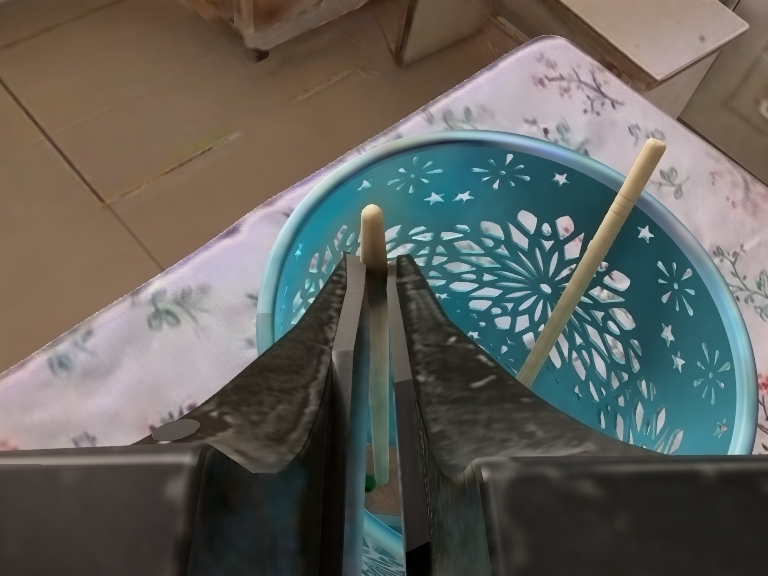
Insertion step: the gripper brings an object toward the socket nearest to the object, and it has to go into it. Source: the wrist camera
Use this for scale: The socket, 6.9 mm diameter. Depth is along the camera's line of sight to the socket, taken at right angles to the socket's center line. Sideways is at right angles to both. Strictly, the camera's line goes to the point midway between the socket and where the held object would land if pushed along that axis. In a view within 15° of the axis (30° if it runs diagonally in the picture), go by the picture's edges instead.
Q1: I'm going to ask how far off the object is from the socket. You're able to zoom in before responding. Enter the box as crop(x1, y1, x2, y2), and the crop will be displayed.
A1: crop(330, 440, 430, 540)
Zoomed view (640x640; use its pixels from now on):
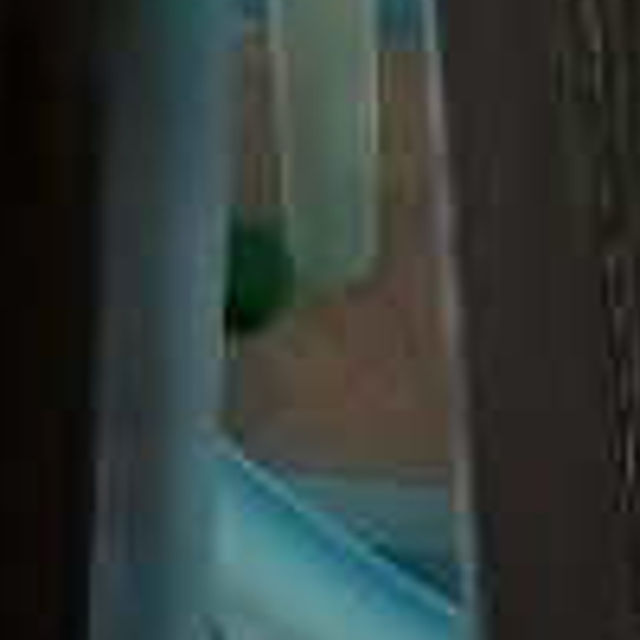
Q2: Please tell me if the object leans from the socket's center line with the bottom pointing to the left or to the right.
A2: Right
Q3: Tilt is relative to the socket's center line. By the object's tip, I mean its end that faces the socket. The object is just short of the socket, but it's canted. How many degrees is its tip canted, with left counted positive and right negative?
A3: -6°
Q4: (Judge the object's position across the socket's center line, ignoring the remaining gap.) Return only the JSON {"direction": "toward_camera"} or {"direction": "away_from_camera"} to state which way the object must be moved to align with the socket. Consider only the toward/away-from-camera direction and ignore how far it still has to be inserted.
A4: {"direction": "toward_camera"}
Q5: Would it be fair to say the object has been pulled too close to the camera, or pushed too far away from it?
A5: pushed
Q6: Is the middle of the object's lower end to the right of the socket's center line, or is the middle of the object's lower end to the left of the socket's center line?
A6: Right
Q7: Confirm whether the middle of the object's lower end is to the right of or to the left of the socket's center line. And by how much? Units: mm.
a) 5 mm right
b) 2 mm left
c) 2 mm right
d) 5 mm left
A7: a
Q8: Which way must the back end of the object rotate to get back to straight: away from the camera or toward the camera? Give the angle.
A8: Away from the camera, 5°
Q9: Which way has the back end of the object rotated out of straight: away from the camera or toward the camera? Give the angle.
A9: Toward the camera, 5°
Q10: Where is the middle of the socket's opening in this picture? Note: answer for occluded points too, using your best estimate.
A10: (237, 278)
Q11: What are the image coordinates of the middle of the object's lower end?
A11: (332, 246)
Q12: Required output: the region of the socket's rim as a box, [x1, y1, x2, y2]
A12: [183, 225, 291, 333]
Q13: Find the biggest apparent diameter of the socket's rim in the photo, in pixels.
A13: 109
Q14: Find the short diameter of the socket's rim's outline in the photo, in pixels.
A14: 106
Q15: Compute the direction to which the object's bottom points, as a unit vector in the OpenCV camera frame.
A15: [0.01, 0.47, 0.88]
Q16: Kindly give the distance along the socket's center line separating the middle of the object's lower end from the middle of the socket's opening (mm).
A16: 6
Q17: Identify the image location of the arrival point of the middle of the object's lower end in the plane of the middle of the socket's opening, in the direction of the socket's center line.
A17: (321, 271)
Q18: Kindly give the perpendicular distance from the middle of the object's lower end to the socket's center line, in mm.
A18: 5
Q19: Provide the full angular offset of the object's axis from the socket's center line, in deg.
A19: 8
